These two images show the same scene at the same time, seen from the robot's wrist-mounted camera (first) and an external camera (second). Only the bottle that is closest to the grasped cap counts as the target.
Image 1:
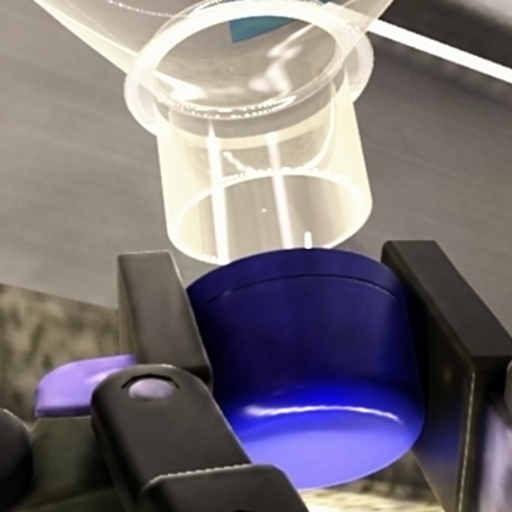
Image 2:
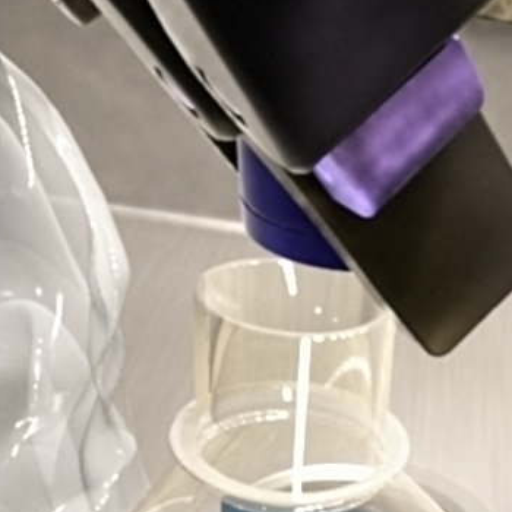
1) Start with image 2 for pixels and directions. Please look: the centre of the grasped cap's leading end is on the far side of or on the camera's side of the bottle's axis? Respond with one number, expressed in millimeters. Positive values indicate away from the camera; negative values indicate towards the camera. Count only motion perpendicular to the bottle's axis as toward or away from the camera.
6.8
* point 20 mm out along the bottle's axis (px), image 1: x=291, y=368
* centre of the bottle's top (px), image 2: x=296, y=296
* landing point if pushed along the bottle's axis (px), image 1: x=275, y=255
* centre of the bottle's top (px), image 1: x=268, y=219
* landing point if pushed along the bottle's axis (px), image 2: x=358, y=281
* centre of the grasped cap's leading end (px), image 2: x=362, y=224
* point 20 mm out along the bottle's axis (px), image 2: x=301, y=135
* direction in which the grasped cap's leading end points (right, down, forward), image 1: [-0.05, -0.84, 0.54]
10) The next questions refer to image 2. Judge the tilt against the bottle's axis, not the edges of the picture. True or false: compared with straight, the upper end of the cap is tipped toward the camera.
True
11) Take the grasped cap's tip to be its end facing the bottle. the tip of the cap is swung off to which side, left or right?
right
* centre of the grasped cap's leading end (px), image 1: x=283, y=310
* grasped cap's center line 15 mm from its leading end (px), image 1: x=301, y=415
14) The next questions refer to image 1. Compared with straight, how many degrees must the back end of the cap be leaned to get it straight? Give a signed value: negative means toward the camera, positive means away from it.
+5.7°
